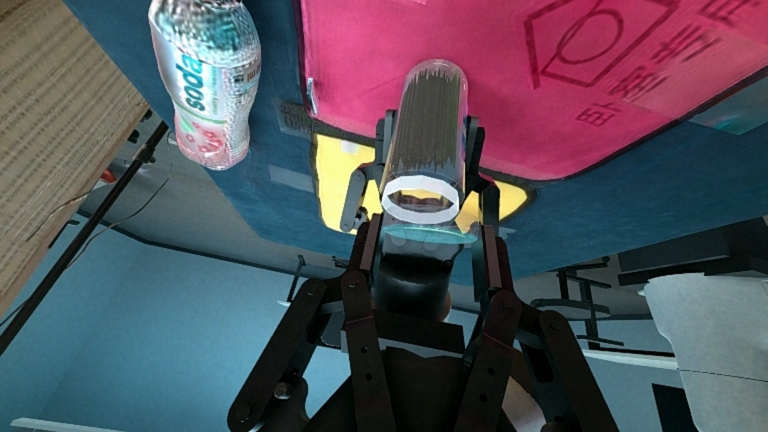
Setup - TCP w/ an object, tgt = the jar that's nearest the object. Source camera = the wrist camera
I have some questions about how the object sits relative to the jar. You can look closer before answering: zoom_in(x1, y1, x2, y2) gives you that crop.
zoom_in(360, 110, 530, 280)
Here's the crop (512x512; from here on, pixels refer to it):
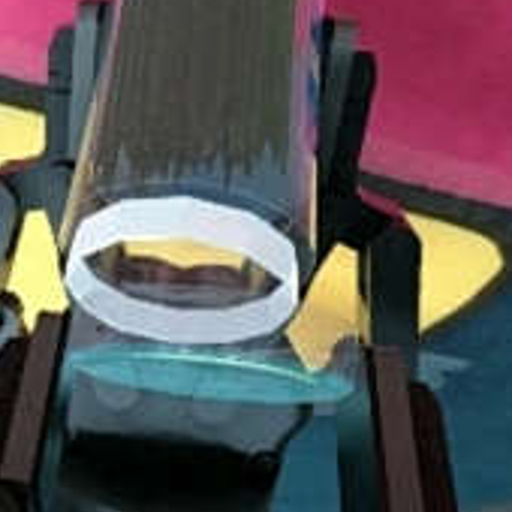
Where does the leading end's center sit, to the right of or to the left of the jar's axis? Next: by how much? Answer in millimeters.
7.4 mm right
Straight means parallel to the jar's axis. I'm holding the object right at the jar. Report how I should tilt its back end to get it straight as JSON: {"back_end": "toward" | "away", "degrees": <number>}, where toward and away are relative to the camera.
{"back_end": "toward", "degrees": 14}
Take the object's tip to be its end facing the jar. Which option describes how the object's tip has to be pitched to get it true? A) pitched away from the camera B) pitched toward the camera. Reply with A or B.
A
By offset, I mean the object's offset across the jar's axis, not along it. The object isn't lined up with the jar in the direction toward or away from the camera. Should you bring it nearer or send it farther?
Farther
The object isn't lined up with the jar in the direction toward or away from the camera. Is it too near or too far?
Too near
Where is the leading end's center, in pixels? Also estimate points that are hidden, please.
x=211, y=321
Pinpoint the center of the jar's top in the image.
x=177, y=296
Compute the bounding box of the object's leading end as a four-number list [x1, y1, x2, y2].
[75, 283, 357, 349]
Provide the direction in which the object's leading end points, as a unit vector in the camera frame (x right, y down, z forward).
[0.13, -0.97, 0.20]
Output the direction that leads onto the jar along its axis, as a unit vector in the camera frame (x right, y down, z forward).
[0.17, -0.89, 0.42]
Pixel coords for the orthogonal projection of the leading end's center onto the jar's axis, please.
x=173, y=326
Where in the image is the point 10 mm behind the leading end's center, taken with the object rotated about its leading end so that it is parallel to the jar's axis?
x=206, y=367
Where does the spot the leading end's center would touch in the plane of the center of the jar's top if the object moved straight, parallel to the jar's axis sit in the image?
x=214, y=290
